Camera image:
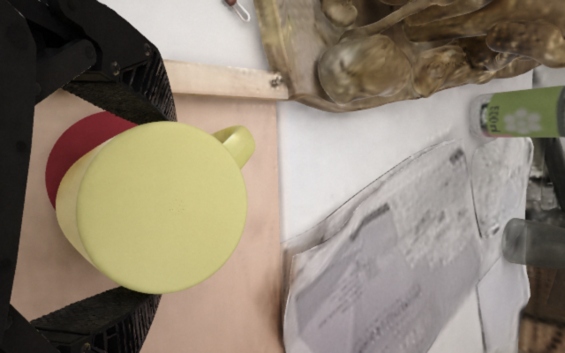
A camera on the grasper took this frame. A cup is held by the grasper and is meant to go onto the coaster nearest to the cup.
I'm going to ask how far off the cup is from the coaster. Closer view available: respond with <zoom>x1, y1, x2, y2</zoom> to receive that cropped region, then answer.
<zoom>0, 33, 320, 353</zoom>
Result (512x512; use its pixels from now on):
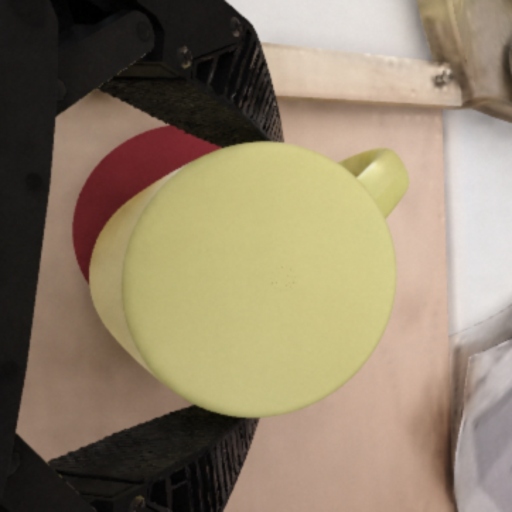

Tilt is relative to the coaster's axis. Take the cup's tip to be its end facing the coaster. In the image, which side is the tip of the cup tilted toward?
Left

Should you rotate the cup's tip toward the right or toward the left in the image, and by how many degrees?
Toward the right, 2°

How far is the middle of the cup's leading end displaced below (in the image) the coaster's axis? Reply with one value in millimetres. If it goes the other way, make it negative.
16.6

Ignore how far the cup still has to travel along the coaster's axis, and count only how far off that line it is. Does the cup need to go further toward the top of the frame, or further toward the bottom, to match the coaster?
Further toward the top

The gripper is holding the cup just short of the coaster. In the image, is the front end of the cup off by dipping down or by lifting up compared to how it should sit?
down

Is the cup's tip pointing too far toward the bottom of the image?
Yes
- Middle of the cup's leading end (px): [199, 271]
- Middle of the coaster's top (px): [201, 230]
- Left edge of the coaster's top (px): [71, 238]
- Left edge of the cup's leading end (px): [89, 282]
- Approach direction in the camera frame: [-0.59, -0.08, 0.81]
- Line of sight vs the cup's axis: 13°
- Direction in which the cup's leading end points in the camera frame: [-0.62, 0.03, 0.79]

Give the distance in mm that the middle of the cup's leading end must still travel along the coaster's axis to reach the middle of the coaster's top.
Unclear from nearly end-on: about 0 to 23 mm. A look from the side would settle it.
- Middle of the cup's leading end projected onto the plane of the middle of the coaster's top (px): [196, 268]
